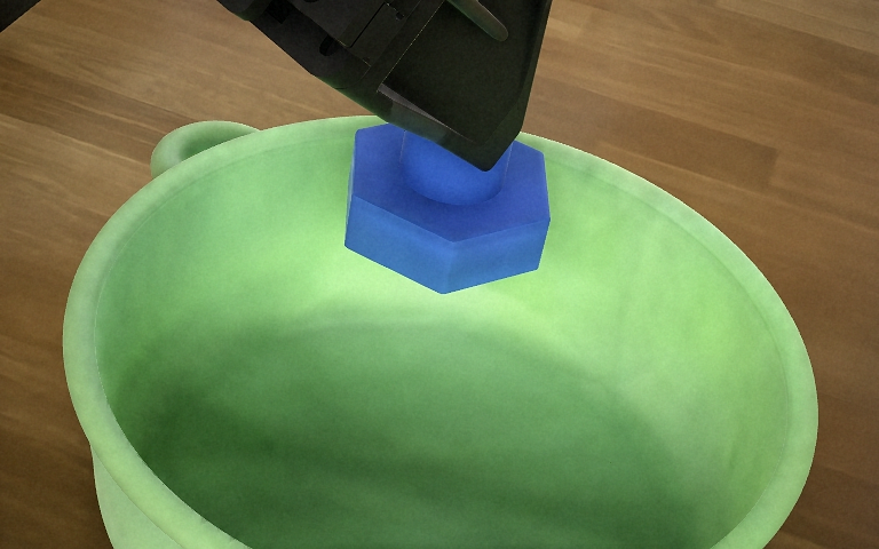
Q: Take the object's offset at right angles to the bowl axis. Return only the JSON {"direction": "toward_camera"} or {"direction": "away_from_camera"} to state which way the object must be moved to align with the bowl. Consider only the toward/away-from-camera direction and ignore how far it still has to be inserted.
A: {"direction": "toward_camera"}

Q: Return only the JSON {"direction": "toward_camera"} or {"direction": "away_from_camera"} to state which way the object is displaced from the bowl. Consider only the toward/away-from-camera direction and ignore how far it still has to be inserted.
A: {"direction": "away_from_camera"}

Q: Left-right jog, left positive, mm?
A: -5.0 mm

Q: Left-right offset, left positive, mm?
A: 5.0 mm
